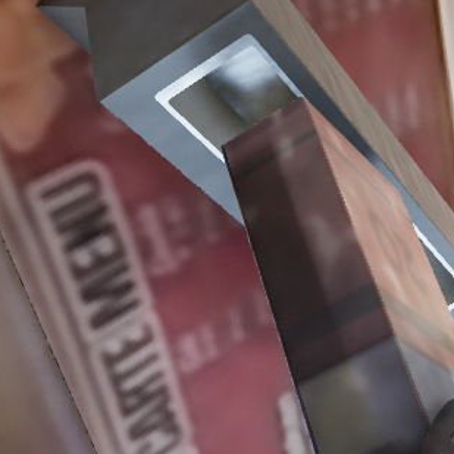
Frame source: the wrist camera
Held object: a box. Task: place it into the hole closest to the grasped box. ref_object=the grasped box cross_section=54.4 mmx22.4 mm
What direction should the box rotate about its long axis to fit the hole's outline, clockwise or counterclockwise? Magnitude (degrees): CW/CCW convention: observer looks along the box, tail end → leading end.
1° clockwise
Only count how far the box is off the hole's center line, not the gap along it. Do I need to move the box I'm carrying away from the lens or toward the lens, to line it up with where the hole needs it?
I need to move it toward the lens.
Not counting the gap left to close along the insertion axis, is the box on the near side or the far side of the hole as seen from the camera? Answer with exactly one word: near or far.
far
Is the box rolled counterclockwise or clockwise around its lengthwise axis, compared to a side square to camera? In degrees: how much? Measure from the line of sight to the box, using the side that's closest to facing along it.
17° counterclockwise
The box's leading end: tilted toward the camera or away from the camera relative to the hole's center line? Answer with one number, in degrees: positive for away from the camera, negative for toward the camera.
-9
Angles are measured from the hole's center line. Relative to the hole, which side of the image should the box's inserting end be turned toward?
Right
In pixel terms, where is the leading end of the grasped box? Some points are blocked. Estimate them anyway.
[317, 171]
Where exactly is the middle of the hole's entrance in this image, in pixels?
[274, 142]
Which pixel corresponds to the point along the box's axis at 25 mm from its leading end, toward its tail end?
[348, 254]
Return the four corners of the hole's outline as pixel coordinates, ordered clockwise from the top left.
[165, 101], [252, 44], [366, 176], [292, 220]
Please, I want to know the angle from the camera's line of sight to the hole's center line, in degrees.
44
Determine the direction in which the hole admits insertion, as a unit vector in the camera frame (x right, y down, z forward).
[-0.24, -0.76, 0.61]
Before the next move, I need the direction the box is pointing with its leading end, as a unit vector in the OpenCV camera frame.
[-0.30, -0.83, 0.48]
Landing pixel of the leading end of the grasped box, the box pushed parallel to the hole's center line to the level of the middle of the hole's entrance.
[306, 138]
